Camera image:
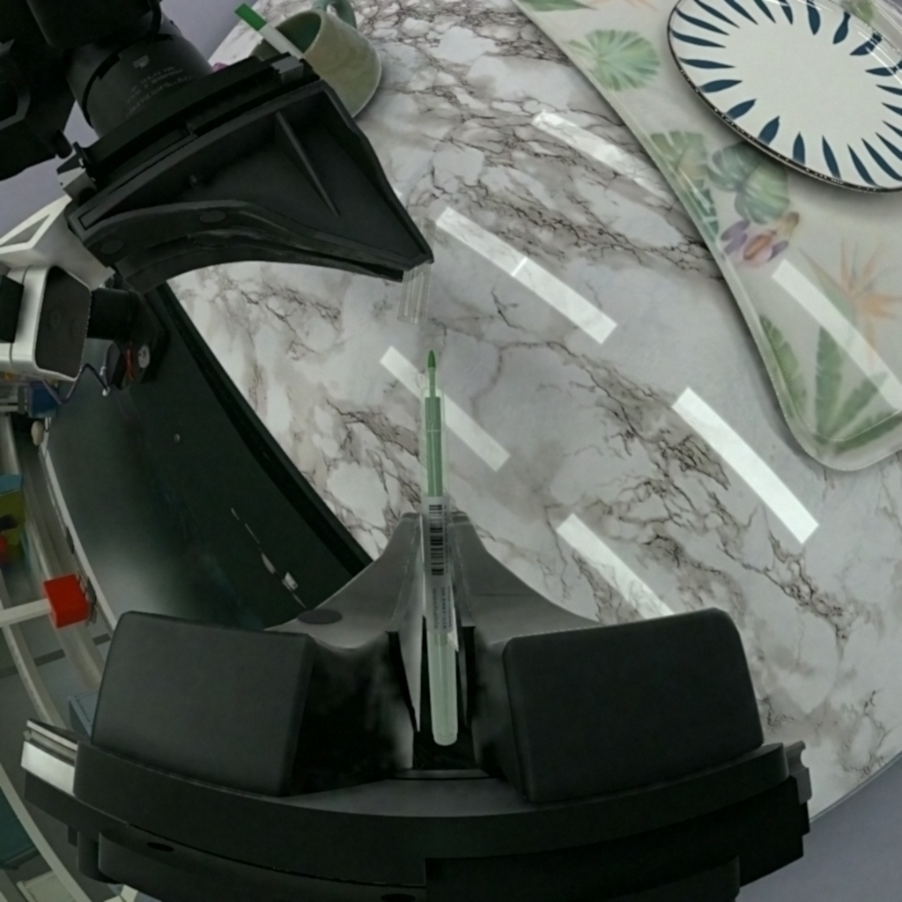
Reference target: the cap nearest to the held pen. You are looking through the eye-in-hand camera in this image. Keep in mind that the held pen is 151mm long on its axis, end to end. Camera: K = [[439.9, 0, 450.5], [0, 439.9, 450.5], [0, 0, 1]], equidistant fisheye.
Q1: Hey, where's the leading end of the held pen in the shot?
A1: (431, 349)
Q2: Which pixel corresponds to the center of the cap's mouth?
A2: (411, 320)
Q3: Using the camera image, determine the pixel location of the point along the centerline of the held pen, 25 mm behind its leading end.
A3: (433, 424)
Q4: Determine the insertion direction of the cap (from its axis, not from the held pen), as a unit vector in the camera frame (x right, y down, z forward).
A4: [0.10, -0.99, 0.00]
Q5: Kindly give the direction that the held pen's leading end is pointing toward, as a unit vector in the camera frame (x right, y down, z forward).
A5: [-0.03, -1.00, -0.06]
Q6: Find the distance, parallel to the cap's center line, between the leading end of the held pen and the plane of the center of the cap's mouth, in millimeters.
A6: 12 mm
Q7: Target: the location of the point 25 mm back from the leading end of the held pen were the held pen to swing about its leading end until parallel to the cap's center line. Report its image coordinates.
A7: (423, 424)
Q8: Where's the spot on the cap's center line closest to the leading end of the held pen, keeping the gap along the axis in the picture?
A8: (407, 353)
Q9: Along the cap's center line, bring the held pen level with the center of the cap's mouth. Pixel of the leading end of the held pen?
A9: (435, 314)
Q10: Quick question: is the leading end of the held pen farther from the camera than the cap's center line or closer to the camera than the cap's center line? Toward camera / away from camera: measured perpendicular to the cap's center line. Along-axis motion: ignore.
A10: Closer
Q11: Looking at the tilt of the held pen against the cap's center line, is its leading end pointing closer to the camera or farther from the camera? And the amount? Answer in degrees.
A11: 2.9° closer
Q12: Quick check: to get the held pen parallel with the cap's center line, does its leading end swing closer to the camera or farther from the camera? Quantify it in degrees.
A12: 2.9° farther
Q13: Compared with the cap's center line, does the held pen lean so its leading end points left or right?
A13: Left
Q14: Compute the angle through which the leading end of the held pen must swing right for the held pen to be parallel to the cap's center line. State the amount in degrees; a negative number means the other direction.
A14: 7.9
